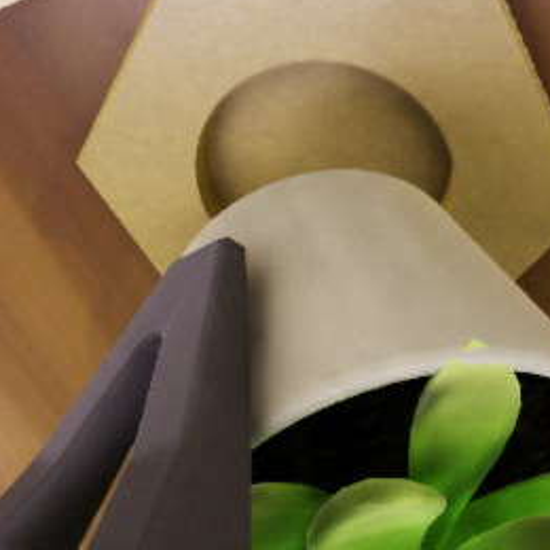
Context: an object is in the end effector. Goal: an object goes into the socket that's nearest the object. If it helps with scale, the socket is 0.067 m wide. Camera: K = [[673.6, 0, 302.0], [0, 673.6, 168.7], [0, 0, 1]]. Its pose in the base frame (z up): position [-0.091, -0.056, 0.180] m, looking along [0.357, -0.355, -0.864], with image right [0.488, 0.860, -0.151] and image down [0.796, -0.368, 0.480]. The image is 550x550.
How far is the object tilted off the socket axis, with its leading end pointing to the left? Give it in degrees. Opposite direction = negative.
21

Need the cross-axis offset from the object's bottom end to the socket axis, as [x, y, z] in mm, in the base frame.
[-1.7, -4.7, 0.0]

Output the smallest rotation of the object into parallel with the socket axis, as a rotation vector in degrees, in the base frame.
[17, -13, 0]

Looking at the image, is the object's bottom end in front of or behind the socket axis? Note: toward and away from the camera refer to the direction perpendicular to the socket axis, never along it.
in front

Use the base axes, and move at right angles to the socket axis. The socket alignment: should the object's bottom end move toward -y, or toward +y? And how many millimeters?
4.7 mm -y
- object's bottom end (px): (317, 292)
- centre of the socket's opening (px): (321, 183)
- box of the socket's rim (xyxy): [195, 61, 453, 286]
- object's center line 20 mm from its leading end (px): (344, 368)
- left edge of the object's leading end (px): (168, 294)
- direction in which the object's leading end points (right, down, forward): [-0.22, -0.51, 0.83]
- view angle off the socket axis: 31°
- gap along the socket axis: 44.3 mm
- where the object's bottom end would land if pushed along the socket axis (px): (340, 182)
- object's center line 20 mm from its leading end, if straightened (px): (302, 365)
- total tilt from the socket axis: 21°
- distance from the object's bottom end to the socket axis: 5.0 mm
